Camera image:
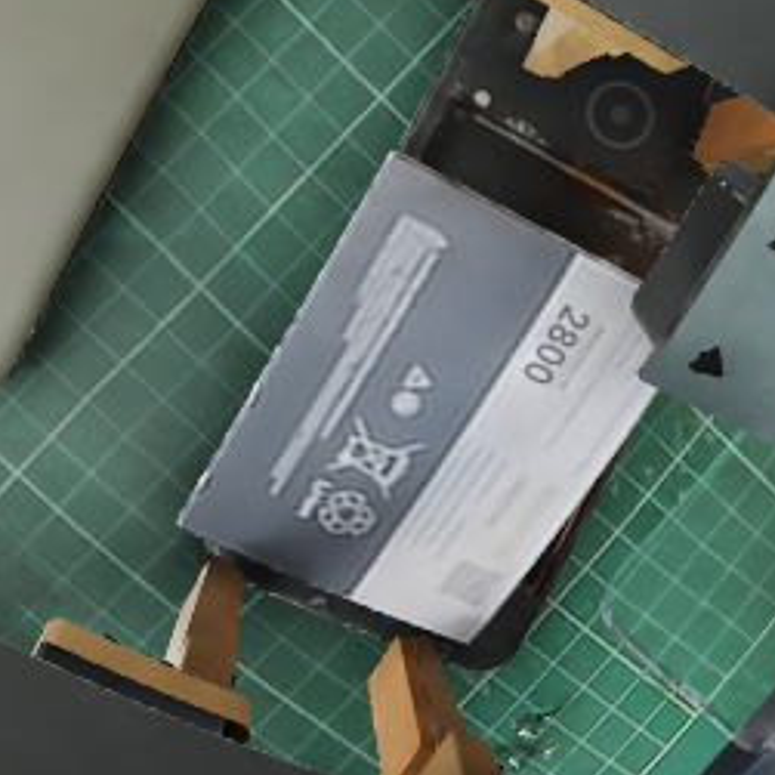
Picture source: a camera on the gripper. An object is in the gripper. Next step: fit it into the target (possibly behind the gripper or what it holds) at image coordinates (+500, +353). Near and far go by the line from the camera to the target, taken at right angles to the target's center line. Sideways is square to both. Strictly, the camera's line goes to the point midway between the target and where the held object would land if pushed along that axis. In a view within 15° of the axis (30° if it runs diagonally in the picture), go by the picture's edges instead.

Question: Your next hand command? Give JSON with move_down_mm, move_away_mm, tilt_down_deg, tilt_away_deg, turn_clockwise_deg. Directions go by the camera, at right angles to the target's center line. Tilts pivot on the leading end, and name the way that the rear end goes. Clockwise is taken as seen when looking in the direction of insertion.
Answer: {"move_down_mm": -16.5, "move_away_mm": 10.8, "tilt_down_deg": -20, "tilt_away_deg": 1, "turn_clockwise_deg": 0}

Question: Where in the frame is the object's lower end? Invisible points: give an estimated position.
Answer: [434, 423]

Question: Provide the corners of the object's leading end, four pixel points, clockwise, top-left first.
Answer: [393, 144], [700, 310], [464, 639], [178, 515]

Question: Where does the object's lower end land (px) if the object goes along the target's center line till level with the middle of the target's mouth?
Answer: [409, 405]
